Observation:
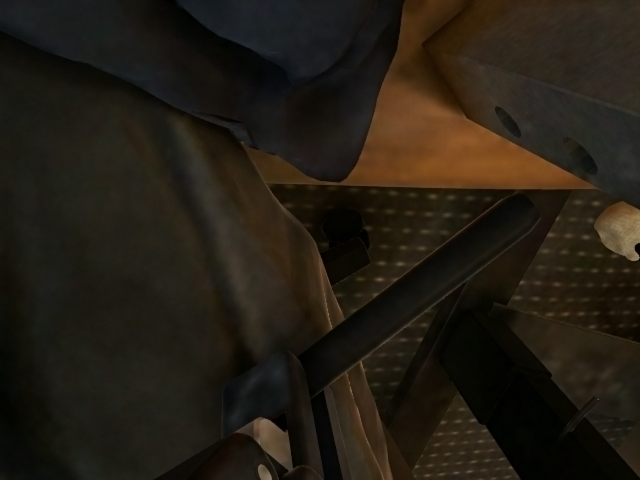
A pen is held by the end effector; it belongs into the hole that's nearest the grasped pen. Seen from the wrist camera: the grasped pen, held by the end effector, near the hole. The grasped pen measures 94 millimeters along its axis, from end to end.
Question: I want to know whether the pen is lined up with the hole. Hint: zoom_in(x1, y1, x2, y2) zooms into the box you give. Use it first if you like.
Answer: zoom_in(330, 60, 640, 370)
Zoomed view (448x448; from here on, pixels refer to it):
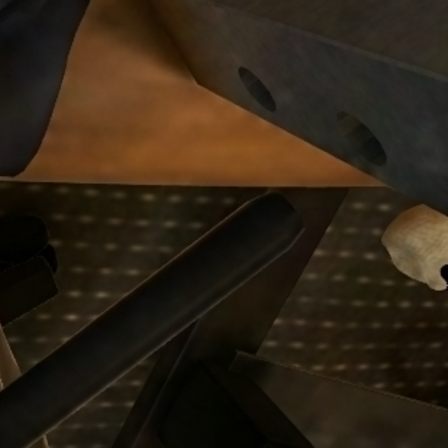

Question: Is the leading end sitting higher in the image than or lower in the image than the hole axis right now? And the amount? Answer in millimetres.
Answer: 2.0 mm lower

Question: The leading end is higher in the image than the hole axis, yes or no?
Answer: no

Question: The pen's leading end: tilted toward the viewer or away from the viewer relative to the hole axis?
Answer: away

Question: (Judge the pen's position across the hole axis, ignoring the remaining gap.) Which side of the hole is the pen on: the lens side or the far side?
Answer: the lens side
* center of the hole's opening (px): (361, 139)
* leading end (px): (286, 210)
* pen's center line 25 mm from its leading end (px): (173, 297)
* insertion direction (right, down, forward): [0.78, -0.62, -0.11]
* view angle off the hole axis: 71.7 degrees
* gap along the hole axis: 18.9 mm
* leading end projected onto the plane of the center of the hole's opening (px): (375, 142)
